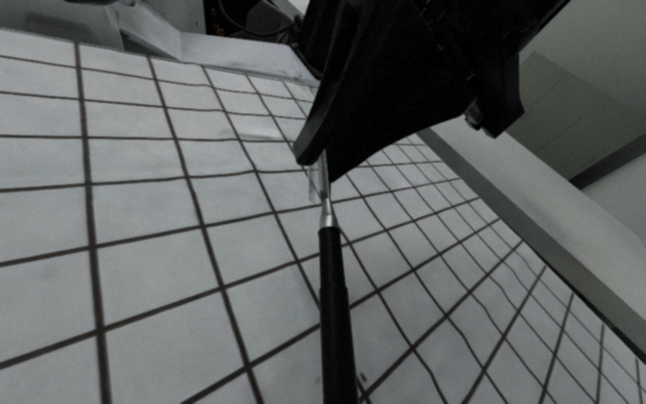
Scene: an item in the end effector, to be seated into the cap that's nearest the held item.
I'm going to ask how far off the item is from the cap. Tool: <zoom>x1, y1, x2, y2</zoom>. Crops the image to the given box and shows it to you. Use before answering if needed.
<zoom>260, 140, 390, 270</zoom>
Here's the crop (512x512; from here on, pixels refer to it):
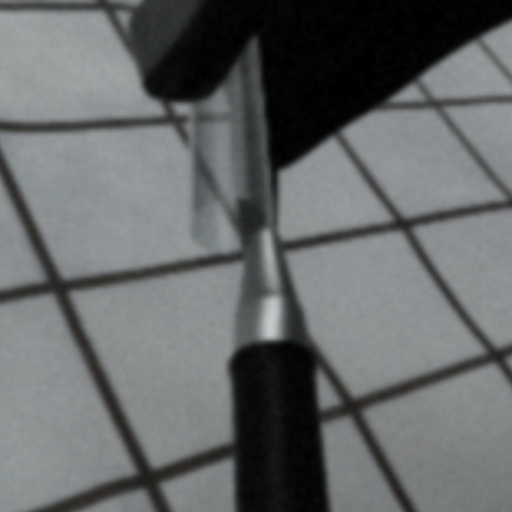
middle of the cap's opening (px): [232, 227]
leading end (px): [263, 238]
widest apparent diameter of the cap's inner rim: 78 px
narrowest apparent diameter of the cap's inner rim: 53 px
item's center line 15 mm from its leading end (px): [272, 359]
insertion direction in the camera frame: [-0.05, -0.74, 0.67]
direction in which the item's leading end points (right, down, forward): [-0.04, -0.79, 0.62]
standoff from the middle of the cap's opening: 7 mm
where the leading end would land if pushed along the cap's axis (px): [260, 193]
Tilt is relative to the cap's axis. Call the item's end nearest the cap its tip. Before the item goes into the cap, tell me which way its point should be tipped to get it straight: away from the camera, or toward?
Away
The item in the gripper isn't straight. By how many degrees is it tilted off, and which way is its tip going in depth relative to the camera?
4°, tip toward the camera
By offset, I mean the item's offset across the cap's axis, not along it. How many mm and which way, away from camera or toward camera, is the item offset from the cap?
5 mm toward the camera.
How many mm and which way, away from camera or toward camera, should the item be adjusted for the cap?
5 mm away from the camera.
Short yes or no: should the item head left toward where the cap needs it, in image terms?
Yes
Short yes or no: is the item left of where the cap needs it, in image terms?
No
